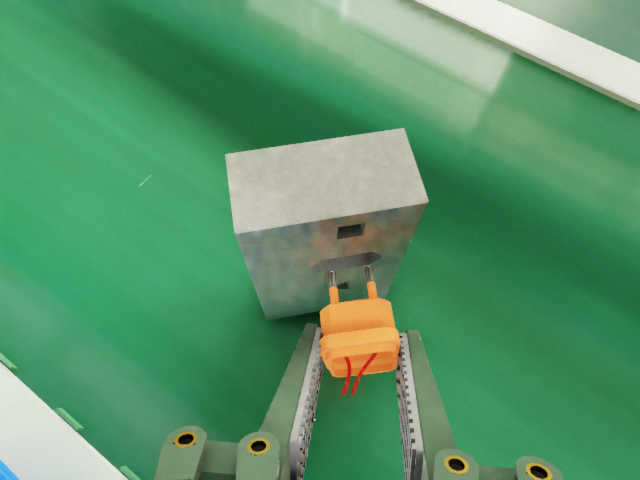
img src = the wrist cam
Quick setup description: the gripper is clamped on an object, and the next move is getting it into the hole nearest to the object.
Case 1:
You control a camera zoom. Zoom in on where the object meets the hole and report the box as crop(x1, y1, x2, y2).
crop(270, 240, 470, 440)
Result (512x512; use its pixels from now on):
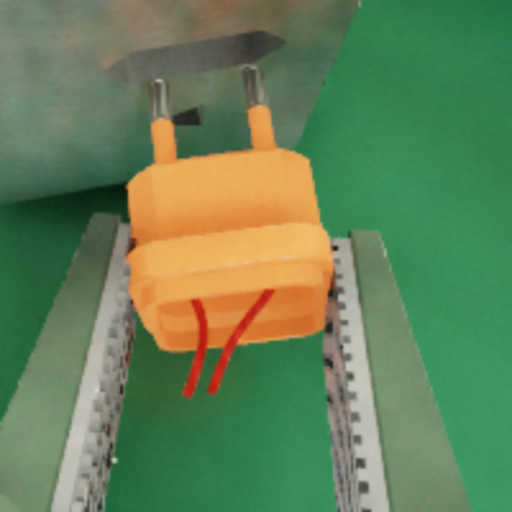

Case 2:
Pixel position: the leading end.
(204, 74)

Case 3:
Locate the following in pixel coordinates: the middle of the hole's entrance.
(194, 57)

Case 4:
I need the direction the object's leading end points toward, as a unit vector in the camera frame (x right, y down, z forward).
[-0.08, -0.83, 0.55]

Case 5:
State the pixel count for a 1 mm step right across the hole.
5.5

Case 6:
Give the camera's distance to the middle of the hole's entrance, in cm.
21.1 cm

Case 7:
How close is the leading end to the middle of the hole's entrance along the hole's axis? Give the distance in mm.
2.3 mm

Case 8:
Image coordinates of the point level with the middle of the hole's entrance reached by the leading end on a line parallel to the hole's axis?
(201, 63)

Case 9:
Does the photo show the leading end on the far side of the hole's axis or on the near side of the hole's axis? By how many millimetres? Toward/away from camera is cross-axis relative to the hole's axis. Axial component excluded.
3.5 mm to the far side

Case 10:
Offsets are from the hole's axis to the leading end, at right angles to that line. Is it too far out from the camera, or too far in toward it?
Too far out from the camera, 3.5 mm.

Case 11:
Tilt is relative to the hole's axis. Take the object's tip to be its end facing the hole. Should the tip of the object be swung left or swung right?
It should be swung left.

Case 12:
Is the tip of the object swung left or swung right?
It's swung right.

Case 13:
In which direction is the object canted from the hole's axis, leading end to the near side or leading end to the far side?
Far side
